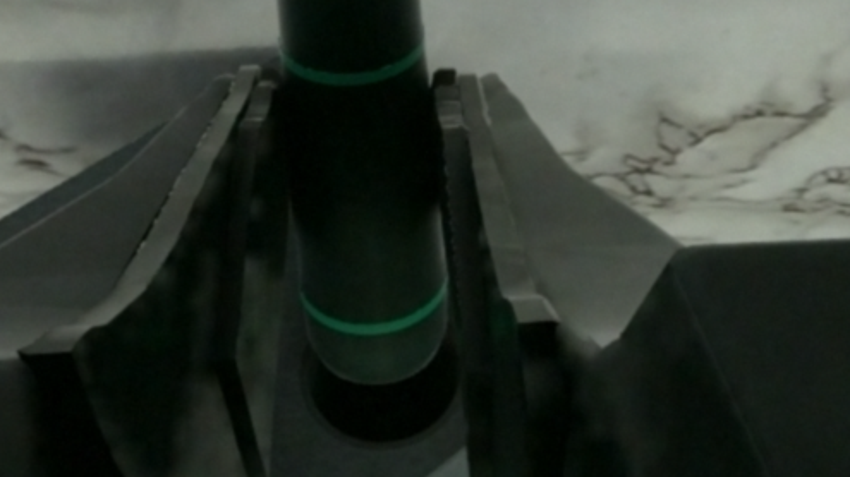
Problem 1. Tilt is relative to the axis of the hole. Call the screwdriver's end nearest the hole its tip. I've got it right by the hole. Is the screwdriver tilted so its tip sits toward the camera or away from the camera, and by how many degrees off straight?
Tip toward the camera, 14°

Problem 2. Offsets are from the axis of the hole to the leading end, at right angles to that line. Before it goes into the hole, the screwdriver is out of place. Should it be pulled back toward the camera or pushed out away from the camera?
Pulled back

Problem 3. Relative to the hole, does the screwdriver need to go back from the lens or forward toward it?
Forward toward the lens, 3.1 mm.

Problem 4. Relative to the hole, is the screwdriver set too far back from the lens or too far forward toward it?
Too far back from the lens, 3.1 mm.
